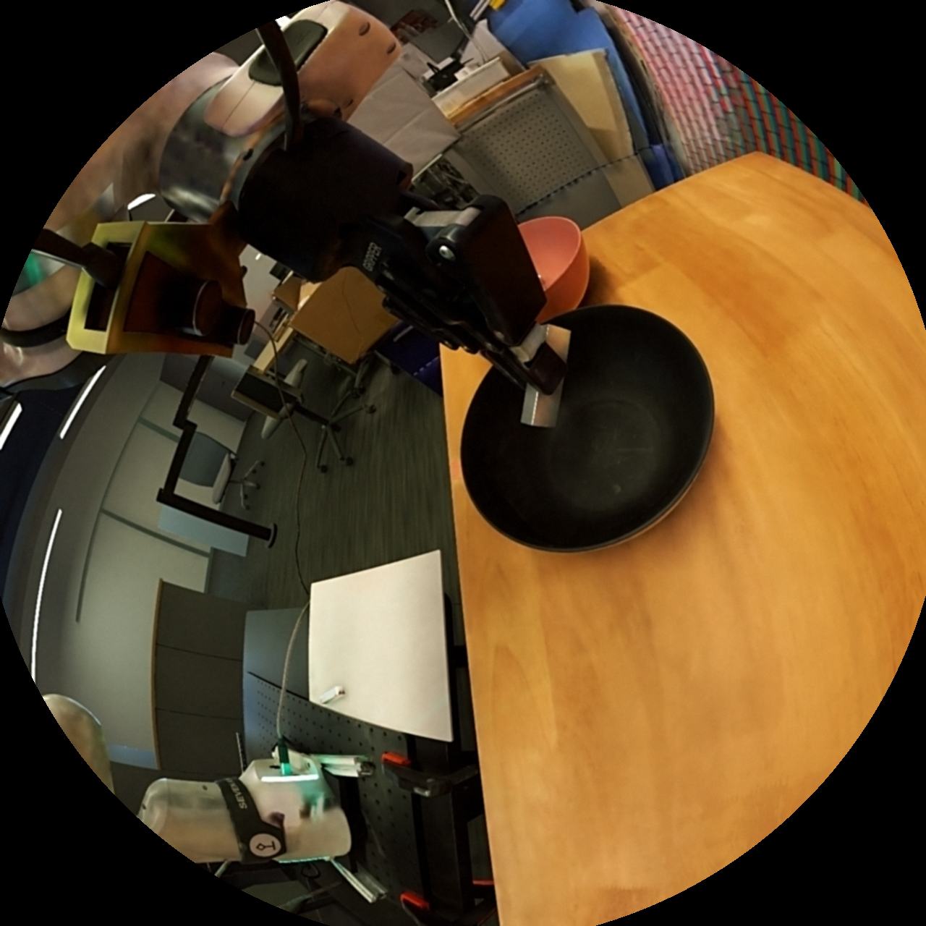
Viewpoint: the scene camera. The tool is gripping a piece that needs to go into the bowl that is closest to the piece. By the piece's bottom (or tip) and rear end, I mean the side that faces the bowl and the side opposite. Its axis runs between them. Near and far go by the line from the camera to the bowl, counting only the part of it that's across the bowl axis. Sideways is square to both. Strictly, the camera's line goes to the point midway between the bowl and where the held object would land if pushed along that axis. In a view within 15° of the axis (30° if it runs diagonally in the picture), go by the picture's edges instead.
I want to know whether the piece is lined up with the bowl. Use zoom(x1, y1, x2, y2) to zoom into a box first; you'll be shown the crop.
zoom(400, 230, 810, 640)
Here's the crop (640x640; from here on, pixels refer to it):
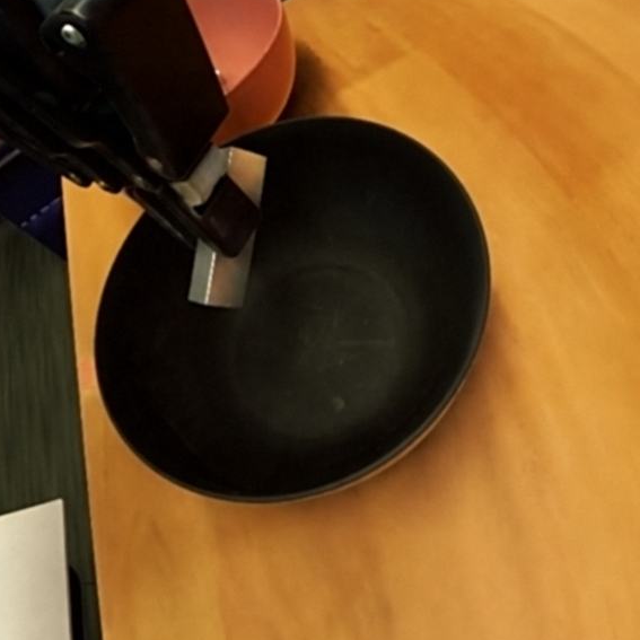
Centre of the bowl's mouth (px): (264, 276)
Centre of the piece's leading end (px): (245, 232)
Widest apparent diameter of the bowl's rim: 416 px
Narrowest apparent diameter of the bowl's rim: 345 px
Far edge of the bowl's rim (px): (181, 173)
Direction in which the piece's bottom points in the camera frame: [0.93, 0.06, 0.36]
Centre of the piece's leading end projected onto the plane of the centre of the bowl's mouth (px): (260, 251)
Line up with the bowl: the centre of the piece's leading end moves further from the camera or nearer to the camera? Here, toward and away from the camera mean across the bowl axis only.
Nearer
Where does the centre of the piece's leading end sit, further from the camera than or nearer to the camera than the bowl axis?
Further
